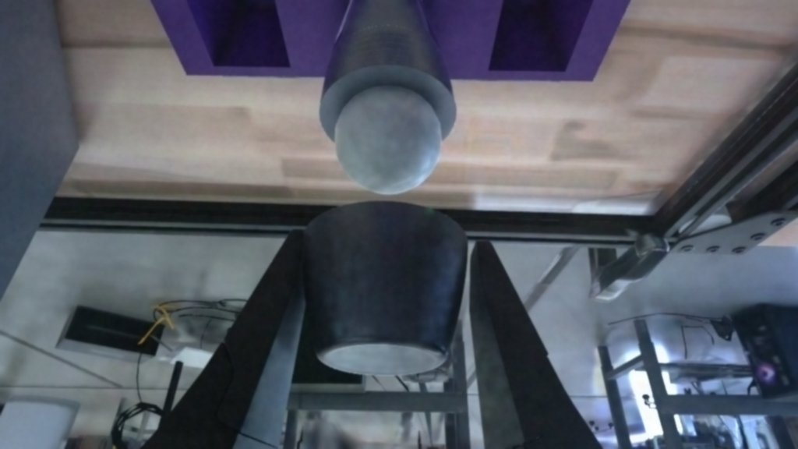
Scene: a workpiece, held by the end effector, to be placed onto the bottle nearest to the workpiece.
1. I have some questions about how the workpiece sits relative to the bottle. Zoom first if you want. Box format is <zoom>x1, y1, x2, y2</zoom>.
<zoom>220, 100, 560, 440</zoom>
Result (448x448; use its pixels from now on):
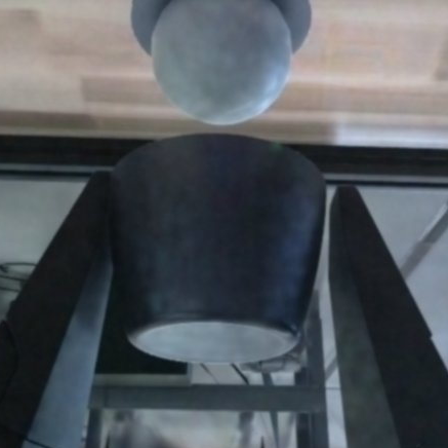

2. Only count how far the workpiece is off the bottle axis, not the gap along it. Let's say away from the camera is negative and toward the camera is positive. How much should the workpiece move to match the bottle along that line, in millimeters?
+1.6 mm

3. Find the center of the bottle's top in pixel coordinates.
(220, 110)

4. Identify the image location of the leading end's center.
(218, 193)

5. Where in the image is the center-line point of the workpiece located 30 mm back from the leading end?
(212, 338)

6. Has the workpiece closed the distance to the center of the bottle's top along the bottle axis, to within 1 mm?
no

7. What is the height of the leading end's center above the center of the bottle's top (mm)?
20.6 mm

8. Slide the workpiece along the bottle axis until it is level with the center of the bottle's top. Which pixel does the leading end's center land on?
(220, 114)

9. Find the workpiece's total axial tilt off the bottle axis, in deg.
0 deg
